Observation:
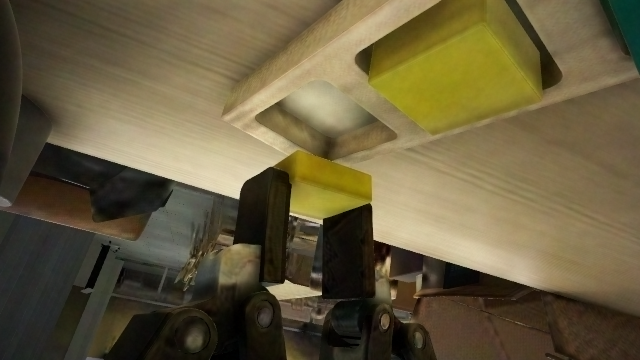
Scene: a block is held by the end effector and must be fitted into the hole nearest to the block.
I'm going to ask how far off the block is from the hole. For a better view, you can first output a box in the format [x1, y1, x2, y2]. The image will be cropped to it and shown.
[250, 30, 480, 260]
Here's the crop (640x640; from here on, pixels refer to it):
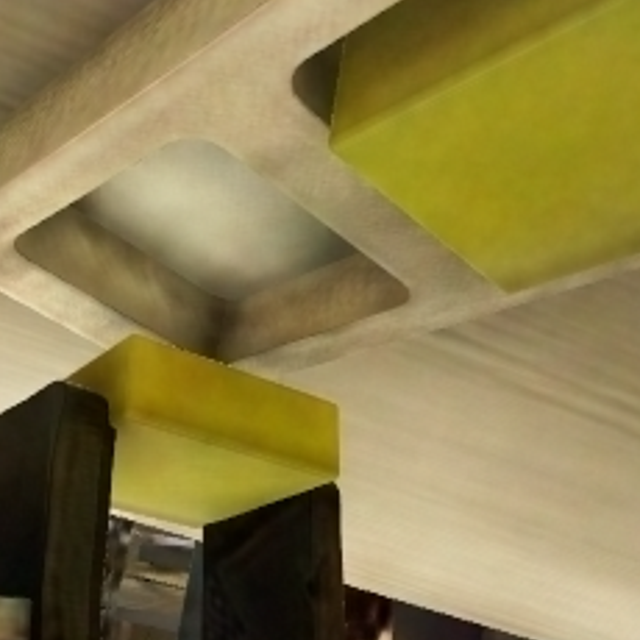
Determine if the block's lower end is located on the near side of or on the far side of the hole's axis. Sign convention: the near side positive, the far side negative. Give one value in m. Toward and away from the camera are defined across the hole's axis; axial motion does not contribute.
-0.0118
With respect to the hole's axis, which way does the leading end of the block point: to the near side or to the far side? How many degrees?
near side, 0.4 degrees
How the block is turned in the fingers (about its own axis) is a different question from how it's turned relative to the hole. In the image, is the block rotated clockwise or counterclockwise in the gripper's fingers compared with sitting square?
counterclockwise
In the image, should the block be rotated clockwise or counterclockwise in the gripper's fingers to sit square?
clockwise
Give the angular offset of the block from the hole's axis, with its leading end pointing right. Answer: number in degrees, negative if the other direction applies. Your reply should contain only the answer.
-7.9
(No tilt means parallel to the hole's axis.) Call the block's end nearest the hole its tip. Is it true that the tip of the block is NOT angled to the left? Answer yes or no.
no
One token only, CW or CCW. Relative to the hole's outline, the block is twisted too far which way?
CCW
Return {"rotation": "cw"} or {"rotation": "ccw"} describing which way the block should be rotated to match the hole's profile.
{"rotation": "cw"}
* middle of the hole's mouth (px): (207, 271)
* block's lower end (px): (172, 406)
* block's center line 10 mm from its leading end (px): (168, 475)
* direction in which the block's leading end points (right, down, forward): [0.04, -0.92, 0.38]
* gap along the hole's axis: 0.0145 m
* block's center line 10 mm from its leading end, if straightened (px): (157, 474)
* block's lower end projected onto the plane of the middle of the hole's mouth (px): (191, 313)
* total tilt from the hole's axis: 7.9 degrees
